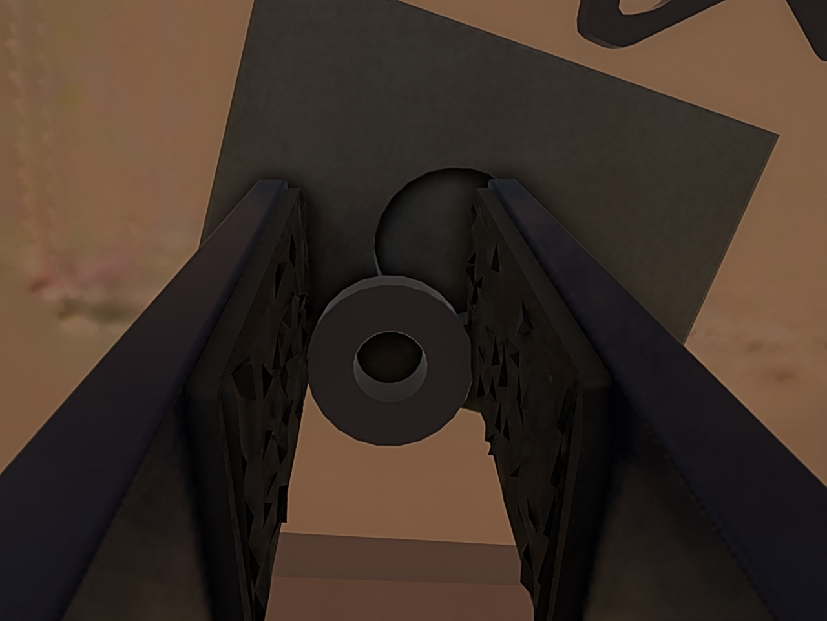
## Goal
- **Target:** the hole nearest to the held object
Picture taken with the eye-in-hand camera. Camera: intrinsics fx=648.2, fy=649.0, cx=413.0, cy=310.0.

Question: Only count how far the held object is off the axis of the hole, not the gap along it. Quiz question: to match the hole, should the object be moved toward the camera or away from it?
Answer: Toward it
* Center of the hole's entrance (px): [454, 249]
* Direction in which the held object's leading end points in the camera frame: [-0.05, -0.19, 0.98]
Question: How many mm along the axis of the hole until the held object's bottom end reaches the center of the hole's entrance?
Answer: Can't tell exactly when looking along the axis: about 1 to 12 mm. A side view would settle it.
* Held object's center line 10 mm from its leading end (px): [390, 368]
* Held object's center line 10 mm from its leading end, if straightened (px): [390, 375]
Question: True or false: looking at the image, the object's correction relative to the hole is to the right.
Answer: True
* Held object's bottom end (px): [389, 349]
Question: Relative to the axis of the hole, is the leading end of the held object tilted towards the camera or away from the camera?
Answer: Away
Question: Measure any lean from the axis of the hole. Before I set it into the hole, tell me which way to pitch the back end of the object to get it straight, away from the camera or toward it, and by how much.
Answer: Away from the camera by 5.8°
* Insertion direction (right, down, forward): [-0.05, -0.29, 0.95]
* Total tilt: 6.0 deg
